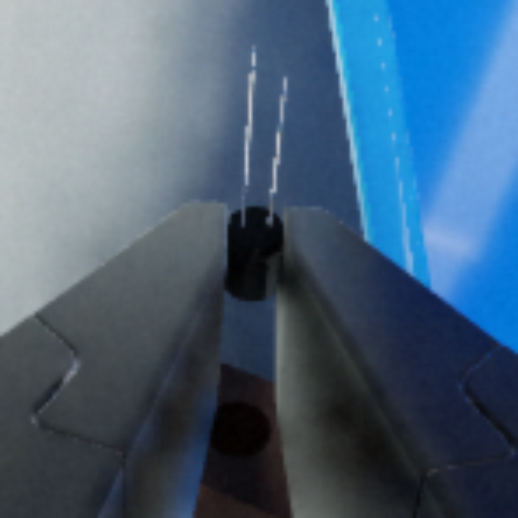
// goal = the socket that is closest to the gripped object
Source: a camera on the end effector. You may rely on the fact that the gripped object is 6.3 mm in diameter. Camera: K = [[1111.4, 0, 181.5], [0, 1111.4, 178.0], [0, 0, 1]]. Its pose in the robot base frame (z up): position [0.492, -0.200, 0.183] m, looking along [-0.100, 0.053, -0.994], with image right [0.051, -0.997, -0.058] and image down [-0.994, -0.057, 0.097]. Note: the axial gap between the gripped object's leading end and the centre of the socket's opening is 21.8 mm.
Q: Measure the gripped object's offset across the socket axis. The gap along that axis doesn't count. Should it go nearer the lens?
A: Yes

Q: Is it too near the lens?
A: No

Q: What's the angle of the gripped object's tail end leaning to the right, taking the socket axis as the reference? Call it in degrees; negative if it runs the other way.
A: 0.8

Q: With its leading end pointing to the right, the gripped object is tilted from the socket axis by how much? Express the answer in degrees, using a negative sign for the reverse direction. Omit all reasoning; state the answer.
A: -0.8

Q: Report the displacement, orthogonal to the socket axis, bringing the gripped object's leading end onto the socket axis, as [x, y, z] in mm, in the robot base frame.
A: [-0.8, 0.4, 1.3]

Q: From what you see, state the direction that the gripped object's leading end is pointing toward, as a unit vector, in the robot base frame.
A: [-0.76, 0.01, -0.64]

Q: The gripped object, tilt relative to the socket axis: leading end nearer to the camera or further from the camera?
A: Further

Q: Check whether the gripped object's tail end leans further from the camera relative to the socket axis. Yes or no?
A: No

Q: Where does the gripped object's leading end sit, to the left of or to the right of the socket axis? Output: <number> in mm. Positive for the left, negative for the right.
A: -0.3
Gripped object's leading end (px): [250, 279]
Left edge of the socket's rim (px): [202, 426]
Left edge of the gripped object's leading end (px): [218, 277]
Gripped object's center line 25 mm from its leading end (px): [268, 91]
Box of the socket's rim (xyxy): [203, 401, 271, 457]
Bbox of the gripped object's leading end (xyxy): [218, 255, 282, 305]
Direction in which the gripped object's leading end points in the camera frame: [-0.01, 0.70, 0.72]
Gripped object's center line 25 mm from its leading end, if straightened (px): [265, 71]
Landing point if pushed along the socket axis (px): [241, 418]
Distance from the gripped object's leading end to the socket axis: 1.6 mm
